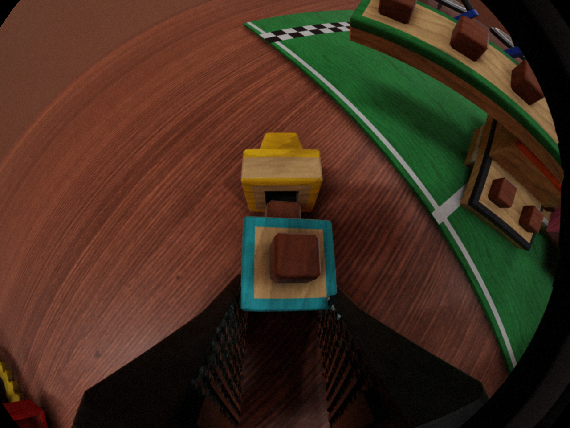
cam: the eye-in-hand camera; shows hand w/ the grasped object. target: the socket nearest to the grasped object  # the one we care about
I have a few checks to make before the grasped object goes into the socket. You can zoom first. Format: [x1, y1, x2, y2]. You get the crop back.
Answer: [190, 150, 380, 340]
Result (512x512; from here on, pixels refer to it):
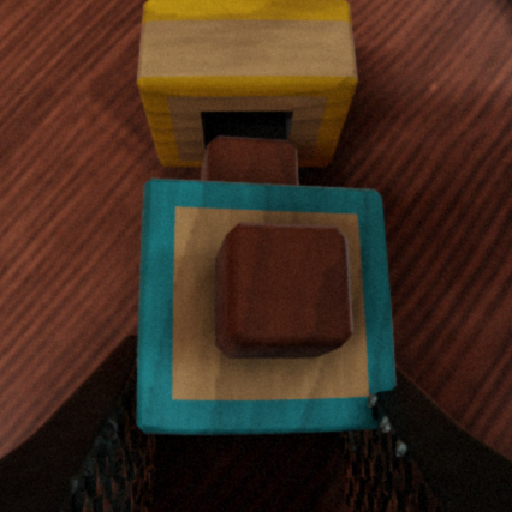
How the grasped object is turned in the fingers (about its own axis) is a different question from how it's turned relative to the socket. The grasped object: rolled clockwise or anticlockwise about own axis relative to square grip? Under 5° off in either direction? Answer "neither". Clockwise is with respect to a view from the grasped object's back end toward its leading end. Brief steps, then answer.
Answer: Across its leading end, its midline runs from (204, 150) to (288, 154)
Square in the fingers, that would run from (204, 152) to (289, 152)
So it's rolled about 9° clockwise
Answer: clockwise
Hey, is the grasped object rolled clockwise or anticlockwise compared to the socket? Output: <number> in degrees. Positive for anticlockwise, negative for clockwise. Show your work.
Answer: Across its leading end, its midline runs from (204, 150) to (288, 154)
Matched to the socket, that would run from (204, 152) to (289, 152)
So it's rolled about 9° clockwise
Answer: -9
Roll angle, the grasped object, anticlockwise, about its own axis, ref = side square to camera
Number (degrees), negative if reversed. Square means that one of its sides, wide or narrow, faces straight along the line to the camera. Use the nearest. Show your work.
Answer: Across its leading end, its midline runs from (204, 150) to (288, 154)
Square to the camera, that would run from (204, 153) to (289, 151)
So it's rolled about 10° clockwise
Answer: -10
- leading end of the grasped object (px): (247, 152)
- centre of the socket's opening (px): (246, 131)
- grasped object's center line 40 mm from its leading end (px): (251, 414)
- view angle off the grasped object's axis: 65°
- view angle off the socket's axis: 64°
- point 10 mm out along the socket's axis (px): (247, 190)
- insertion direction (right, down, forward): [-0.01, -0.93, 0.38]
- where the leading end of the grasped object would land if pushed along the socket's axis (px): (246, 129)
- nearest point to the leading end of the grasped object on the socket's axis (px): (246, 154)
